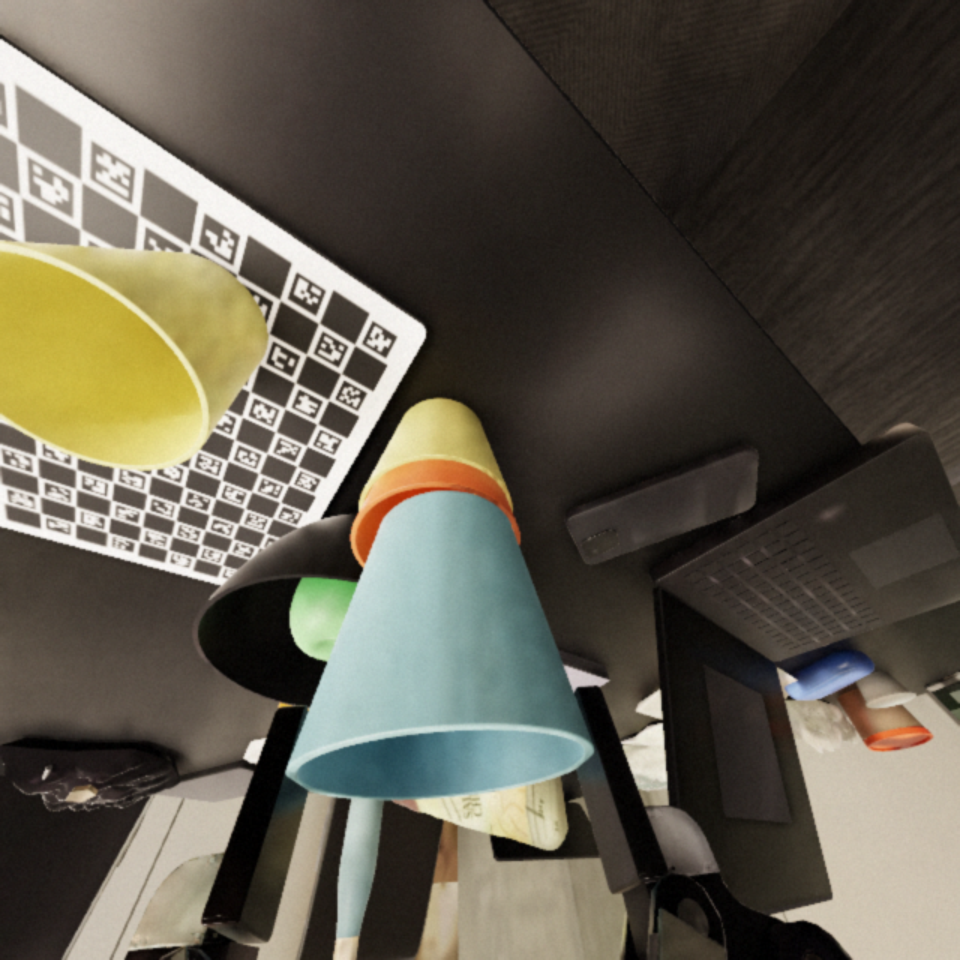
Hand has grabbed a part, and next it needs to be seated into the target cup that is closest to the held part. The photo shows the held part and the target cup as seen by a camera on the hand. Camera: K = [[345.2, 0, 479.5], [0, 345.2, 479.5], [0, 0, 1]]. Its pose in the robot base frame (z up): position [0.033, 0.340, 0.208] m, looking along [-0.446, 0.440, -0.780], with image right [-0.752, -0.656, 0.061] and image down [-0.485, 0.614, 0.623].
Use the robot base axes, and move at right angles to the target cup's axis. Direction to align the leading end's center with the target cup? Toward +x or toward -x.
-x
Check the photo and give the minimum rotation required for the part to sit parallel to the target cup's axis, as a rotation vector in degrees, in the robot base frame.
[1, 2, 0]
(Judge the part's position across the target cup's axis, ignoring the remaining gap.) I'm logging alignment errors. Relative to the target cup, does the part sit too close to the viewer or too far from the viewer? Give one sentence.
It sits too close to the viewer.
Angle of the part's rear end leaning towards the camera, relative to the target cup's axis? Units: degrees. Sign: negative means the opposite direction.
-2
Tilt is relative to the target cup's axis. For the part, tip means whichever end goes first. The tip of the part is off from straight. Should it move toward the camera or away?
away
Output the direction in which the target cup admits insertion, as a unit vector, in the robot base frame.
[0.00, 0.00, -1.00]
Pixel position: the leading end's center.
(446, 536)
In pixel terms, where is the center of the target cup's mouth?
(437, 547)
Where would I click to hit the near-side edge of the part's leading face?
(449, 488)
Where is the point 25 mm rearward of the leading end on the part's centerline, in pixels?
(446, 587)
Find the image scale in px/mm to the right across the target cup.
2.2
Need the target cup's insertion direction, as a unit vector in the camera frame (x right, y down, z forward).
[-0.06, -0.62, 0.78]
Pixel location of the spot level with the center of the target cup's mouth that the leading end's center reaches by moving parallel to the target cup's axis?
(446, 530)
